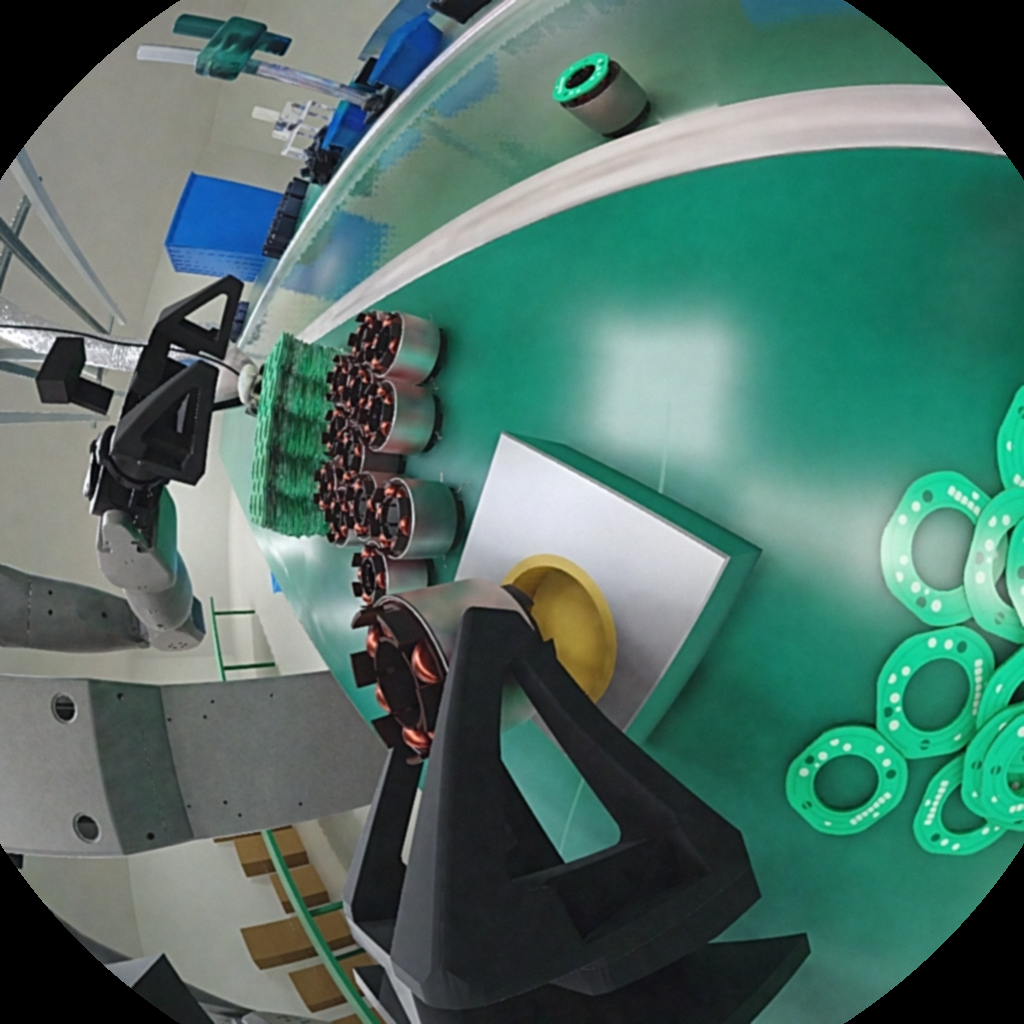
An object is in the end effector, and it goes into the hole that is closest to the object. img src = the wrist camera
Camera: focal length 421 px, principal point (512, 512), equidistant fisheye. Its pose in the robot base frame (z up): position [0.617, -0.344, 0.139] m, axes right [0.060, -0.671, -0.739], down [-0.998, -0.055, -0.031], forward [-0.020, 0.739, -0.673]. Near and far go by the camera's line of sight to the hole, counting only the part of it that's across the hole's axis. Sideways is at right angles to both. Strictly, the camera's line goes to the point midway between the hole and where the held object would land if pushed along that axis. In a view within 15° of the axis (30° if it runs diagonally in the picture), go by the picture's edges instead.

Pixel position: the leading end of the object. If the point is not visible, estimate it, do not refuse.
(505, 647)
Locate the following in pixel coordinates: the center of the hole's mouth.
(546, 636)
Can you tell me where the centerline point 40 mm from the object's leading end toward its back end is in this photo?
(385, 687)
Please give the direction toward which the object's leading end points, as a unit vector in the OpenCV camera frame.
[0.73, -0.07, 0.68]
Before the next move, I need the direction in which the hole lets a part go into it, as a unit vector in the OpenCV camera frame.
[0.74, 0.03, 0.67]
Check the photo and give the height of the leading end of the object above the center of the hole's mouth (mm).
21.1 mm
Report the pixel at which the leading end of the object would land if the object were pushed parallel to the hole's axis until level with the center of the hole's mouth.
(553, 635)
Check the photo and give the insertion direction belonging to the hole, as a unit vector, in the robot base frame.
[0.00, 0.00, -1.00]
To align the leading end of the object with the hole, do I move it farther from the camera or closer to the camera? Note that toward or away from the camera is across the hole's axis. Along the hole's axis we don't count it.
farther
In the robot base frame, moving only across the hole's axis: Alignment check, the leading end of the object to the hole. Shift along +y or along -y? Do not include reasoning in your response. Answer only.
+y
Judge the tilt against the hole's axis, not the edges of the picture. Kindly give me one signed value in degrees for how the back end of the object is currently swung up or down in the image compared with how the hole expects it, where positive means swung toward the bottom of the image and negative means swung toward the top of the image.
+6°
